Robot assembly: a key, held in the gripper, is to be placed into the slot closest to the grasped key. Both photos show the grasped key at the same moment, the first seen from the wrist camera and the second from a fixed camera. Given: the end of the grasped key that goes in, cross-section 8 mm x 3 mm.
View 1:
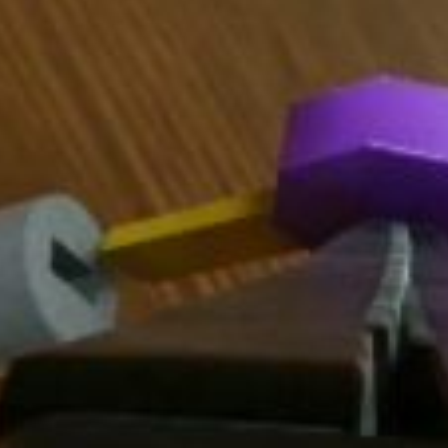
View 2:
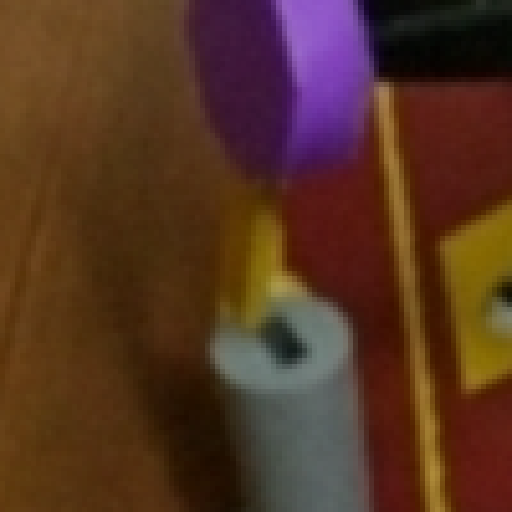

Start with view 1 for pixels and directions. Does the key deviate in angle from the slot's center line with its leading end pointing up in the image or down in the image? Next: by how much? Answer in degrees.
Up, 1 deg
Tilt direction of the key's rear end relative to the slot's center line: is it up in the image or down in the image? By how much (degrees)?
Down, 1 deg
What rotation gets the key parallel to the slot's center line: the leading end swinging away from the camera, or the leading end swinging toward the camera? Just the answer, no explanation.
Toward
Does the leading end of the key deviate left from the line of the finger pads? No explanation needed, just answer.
Yes
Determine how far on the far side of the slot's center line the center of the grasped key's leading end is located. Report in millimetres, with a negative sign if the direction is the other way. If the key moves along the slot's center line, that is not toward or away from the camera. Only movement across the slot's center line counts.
5
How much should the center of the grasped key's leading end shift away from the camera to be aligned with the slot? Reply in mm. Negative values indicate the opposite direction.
-5
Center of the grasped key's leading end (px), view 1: (113, 261)
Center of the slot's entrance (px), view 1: (74, 272)
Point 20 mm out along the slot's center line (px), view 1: (237, 227)
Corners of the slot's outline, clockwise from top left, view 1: (52, 235), (98, 274), (96, 308), (48, 269)
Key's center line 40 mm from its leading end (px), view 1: (408, 190)
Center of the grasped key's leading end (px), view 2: (239, 318)
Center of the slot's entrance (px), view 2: (280, 340)
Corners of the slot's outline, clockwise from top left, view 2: (249, 325), (279, 313), (312, 355), (281, 368)
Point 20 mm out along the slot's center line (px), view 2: (257, 210)
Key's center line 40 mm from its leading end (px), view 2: (271, 52)
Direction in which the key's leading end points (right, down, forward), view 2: [-0.09, 0.51, 0.86]
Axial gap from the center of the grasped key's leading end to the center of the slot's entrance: 2 mm
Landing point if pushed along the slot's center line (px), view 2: (242, 329)
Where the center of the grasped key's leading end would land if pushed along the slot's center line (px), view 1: (98, 265)
